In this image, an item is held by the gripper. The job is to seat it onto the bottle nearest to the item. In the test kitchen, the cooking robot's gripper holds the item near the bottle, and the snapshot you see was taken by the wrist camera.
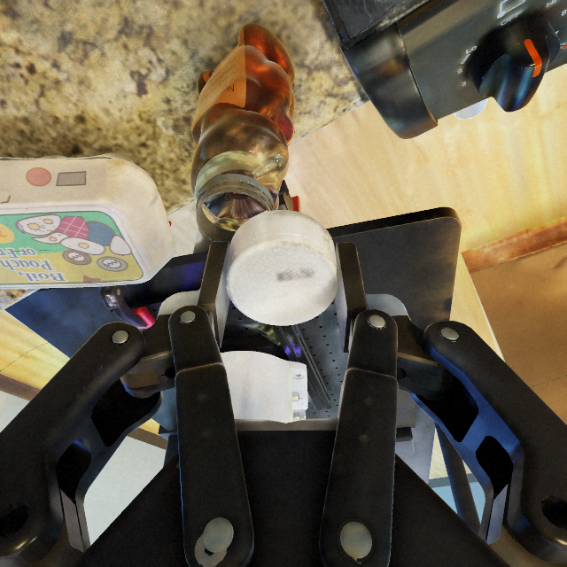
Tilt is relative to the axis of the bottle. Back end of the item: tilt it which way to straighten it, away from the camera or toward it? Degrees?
Away from the camera, 10°
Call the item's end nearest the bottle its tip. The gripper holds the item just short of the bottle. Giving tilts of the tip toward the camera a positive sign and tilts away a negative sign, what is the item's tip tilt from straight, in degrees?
-10°
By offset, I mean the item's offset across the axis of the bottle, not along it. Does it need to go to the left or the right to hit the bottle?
left
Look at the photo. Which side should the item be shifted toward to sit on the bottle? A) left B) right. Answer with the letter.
A
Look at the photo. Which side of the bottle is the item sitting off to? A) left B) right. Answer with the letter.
B
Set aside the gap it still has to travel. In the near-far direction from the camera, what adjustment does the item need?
Move it farther from the camera.
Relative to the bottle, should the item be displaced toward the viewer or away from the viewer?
Away from the viewer
